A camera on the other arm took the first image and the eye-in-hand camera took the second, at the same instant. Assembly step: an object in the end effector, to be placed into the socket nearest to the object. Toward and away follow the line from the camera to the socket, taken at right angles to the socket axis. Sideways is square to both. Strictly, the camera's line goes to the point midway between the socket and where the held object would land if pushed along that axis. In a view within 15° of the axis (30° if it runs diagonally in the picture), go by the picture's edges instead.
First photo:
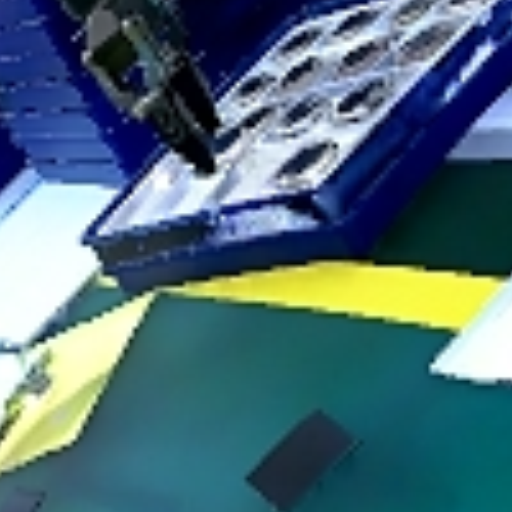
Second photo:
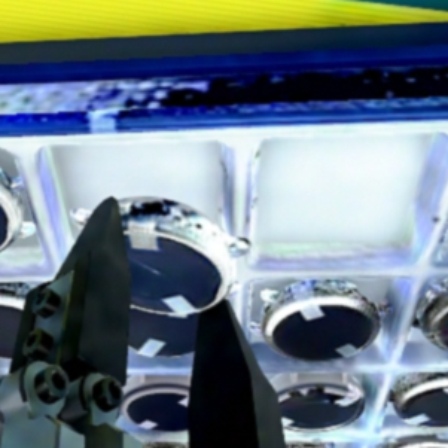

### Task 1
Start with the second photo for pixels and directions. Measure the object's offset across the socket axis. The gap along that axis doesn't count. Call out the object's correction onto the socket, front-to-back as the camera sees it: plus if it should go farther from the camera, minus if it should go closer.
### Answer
+8 mm

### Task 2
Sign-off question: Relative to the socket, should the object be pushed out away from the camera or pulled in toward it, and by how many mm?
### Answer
Out away from the camera, 8 mm

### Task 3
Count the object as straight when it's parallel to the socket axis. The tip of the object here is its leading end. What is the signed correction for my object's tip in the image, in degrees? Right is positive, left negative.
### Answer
-8°

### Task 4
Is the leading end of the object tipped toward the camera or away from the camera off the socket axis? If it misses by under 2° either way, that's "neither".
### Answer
Toward

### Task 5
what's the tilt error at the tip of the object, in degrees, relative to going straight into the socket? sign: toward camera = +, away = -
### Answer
+4°

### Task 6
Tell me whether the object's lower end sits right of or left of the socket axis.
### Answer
Right
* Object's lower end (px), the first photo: (222, 161)
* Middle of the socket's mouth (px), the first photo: (247, 175)
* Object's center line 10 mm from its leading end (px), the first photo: (217, 147)
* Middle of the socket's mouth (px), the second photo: (139, 211)
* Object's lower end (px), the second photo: (161, 240)
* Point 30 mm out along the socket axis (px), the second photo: (131, 290)
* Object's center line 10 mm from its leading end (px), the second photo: (154, 269)
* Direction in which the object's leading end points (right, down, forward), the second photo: [0.19, -0.69, 0.69]
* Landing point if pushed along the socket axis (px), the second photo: (163, 197)
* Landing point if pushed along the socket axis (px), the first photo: (234, 183)

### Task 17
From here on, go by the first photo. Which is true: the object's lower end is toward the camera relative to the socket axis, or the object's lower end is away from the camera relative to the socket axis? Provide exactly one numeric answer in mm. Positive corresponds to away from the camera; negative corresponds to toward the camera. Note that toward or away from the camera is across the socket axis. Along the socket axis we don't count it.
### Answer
3
